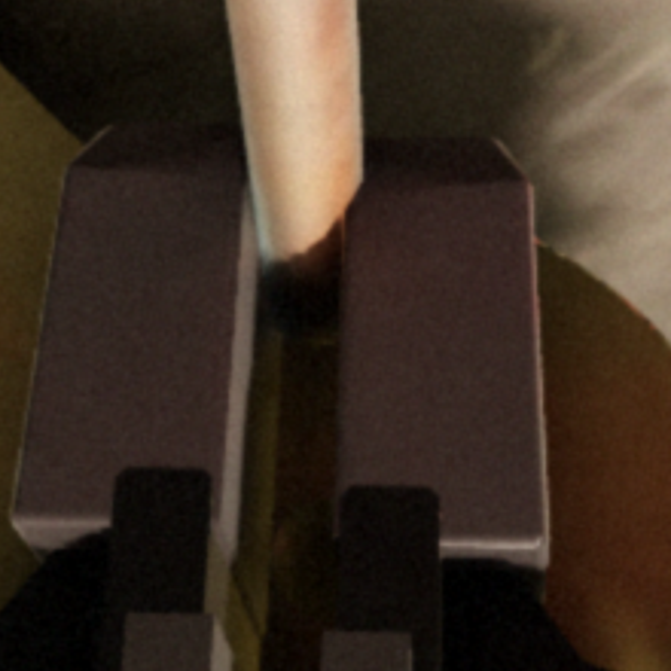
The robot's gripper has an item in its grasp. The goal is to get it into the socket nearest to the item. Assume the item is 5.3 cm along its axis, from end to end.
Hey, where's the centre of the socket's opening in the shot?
(333, 559)
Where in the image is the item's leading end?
(317, 321)
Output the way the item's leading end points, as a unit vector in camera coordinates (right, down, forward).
[0.06, 0.55, 0.83]
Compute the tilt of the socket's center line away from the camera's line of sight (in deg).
20
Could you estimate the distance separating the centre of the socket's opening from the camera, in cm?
10.3 cm
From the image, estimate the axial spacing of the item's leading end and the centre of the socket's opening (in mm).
13.6
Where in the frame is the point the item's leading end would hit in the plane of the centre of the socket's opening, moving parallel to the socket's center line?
(329, 428)
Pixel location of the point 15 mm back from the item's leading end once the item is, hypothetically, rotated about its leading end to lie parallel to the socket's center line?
(300, 168)
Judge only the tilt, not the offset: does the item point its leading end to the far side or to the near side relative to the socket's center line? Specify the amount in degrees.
1° to the near side
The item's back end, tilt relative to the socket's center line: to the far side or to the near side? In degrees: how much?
1° to the far side
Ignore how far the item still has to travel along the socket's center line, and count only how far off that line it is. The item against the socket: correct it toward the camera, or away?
toward the camera
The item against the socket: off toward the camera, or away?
away
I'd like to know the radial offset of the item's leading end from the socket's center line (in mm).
7.8
